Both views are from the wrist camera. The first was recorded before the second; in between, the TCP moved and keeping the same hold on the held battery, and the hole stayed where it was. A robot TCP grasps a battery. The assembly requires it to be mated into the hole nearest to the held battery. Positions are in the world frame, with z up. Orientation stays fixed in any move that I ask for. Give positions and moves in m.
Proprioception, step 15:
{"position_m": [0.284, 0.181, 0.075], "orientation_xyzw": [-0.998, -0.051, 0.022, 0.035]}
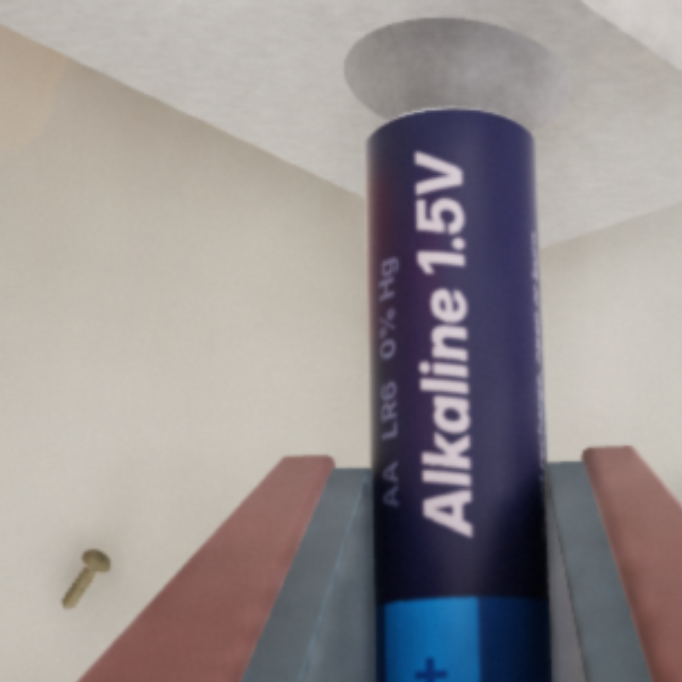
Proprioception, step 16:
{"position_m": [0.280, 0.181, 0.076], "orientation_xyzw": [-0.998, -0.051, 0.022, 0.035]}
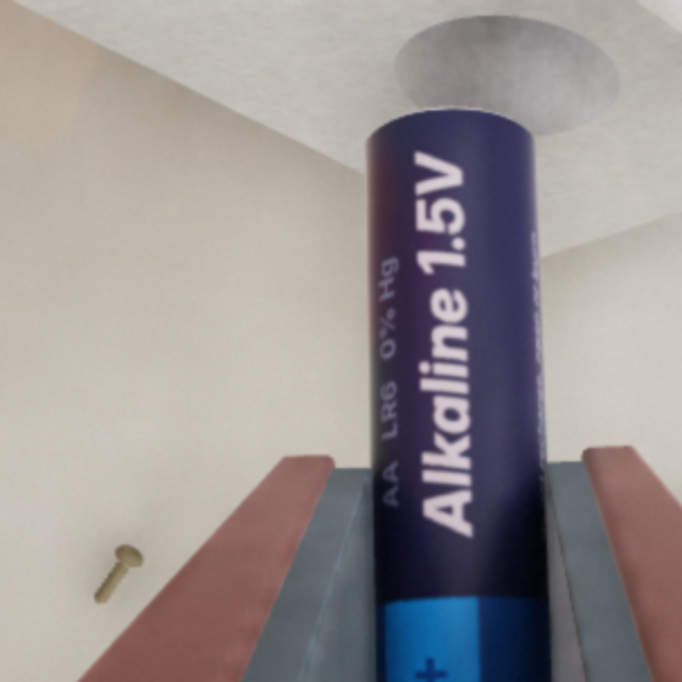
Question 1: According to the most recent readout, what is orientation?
[-0.998, -0.051, 0.022, 0.035]
